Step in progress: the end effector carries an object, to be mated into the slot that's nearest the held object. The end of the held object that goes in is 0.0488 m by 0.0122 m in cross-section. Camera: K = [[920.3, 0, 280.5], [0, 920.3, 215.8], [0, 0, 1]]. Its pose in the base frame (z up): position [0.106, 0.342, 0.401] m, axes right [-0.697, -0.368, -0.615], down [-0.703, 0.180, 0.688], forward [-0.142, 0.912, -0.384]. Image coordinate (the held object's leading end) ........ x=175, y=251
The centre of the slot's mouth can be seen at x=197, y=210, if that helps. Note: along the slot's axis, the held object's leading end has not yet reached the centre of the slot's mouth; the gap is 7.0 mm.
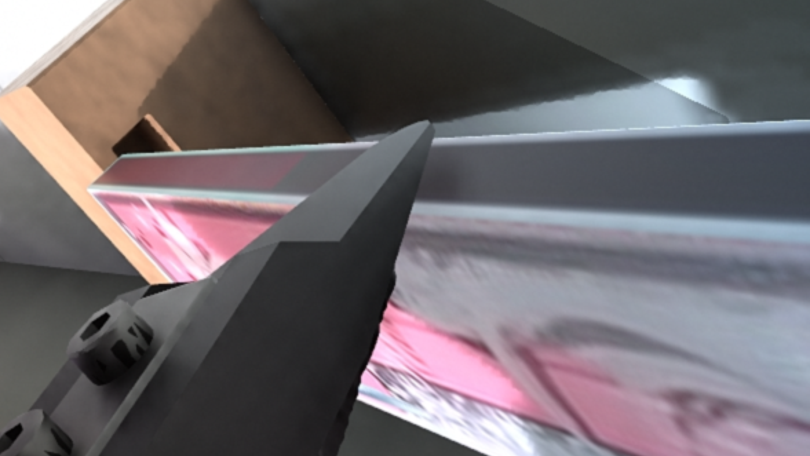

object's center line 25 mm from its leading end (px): x=218, y=261
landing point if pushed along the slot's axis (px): x=163, y=250

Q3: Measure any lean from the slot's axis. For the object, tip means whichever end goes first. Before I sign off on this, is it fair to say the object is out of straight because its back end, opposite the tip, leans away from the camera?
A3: No

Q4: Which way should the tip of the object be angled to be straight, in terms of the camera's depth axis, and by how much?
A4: Toward the camera, 5°

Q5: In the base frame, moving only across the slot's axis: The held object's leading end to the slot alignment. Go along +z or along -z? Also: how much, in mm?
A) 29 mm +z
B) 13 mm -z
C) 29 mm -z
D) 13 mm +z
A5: B

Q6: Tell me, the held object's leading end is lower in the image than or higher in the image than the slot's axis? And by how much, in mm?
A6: 9 mm lower

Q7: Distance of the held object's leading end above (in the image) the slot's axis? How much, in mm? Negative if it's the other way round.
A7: -9

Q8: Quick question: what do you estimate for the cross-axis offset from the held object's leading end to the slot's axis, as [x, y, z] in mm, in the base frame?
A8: [0.5, -0.1, -13.0]

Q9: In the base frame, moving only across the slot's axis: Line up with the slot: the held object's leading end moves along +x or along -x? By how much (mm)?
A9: 1 mm +x

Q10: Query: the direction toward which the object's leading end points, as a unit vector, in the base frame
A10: [0.22, 0.97, -0.10]

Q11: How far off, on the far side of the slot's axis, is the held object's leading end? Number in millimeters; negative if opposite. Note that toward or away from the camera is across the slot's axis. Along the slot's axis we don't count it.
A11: -9

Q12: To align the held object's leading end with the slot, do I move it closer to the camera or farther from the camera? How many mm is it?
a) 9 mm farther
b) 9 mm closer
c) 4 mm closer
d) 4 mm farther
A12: a

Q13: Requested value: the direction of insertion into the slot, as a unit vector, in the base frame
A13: [0.23, 0.97, 0.00]

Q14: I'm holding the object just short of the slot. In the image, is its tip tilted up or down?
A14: Up

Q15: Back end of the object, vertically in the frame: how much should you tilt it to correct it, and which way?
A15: 3°, up
